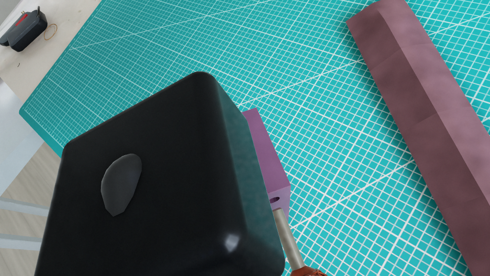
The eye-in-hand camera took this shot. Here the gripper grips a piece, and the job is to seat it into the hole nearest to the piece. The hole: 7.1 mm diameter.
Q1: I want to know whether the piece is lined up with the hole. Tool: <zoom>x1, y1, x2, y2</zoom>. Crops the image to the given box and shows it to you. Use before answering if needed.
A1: <zoom>220, 166, 330, 276</zoom>
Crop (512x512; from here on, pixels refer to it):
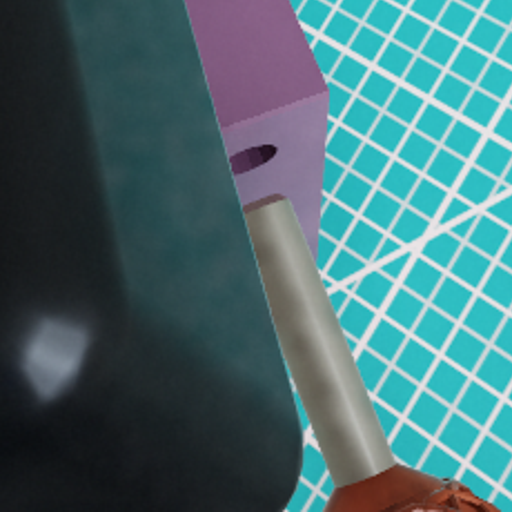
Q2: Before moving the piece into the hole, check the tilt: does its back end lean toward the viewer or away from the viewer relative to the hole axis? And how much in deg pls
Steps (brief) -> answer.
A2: If it were straight, the piece would be seen about 73° from end-on
It's seen about 86° from end-on
Its back end leans 86 - 73 = 13° away from the viewer, so its leading end points toward the viewer
So: Away, 13°
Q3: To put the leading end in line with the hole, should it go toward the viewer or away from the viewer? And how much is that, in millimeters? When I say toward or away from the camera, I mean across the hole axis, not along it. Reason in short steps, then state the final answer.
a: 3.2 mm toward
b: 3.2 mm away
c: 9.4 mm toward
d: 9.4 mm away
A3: Leading end at (256, 202), hole at (246, 160)
Gap along the axis ≈ 5.6 mm
Pushed straight in, it lands at (237, 153)
Its miss has a component of 9.6 px toward the viewer
Scale that way ≈ 2.98 px/mm
Offset = 9.6 / 2.98 = 3.2 mm
So: b
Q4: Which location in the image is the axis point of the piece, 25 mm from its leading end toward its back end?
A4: (351, 439)
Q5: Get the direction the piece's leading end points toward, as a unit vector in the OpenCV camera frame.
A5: [-0.35, -0.89, 0.30]
